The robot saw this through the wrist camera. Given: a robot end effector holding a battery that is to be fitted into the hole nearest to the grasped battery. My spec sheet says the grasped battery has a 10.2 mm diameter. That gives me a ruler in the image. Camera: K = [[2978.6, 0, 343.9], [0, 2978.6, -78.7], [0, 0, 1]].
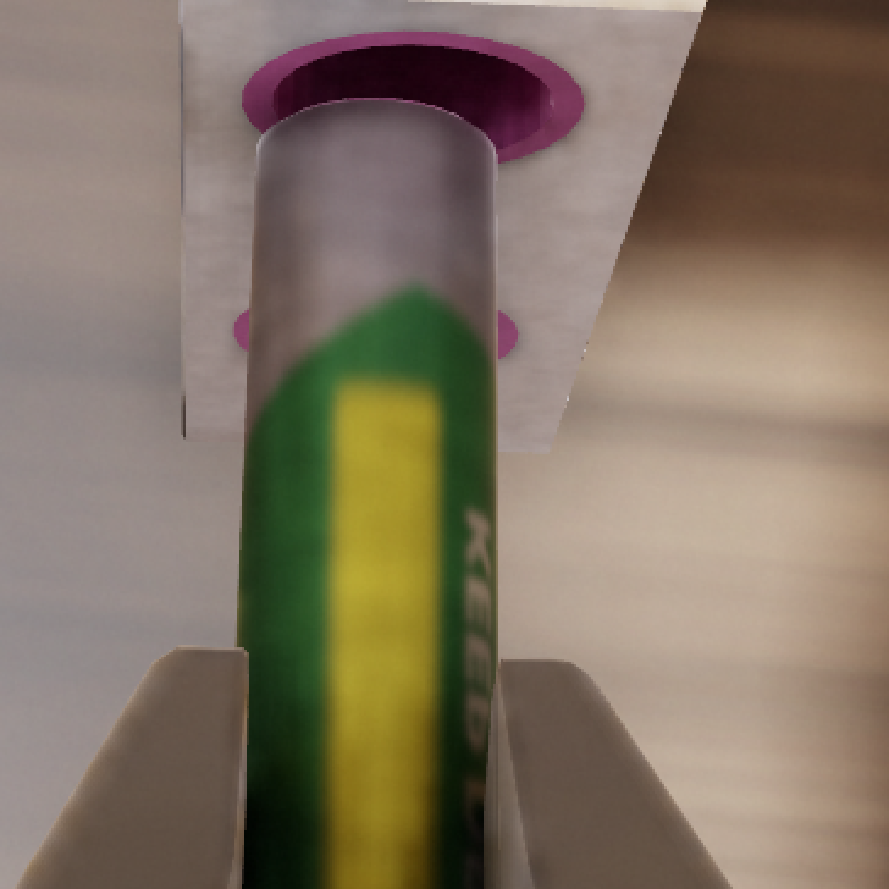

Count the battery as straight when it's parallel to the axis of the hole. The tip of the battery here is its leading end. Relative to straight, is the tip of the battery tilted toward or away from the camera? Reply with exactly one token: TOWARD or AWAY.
AWAY
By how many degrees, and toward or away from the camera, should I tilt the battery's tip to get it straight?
2 degrees, toward the camera.
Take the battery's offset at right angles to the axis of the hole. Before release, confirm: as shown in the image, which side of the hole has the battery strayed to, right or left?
Left
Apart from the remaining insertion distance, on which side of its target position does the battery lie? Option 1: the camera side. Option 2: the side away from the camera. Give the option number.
2
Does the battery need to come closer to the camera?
Yes.
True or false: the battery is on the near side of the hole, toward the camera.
False
